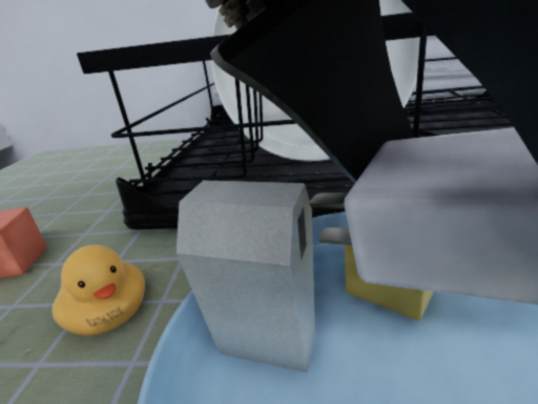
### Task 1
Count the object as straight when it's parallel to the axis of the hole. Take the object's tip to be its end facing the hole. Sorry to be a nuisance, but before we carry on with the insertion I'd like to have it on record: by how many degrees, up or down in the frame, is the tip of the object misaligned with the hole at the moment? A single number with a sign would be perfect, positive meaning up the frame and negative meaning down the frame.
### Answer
-2°

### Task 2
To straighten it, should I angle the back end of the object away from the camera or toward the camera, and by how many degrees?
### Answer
Away from the camera, 16 degrees

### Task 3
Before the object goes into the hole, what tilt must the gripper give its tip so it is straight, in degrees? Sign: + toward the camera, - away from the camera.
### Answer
+16°

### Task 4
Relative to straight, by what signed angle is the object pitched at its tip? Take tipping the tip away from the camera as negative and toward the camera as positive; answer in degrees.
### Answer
-16°

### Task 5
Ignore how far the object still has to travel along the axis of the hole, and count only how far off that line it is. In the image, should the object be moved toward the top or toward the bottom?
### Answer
Bottom
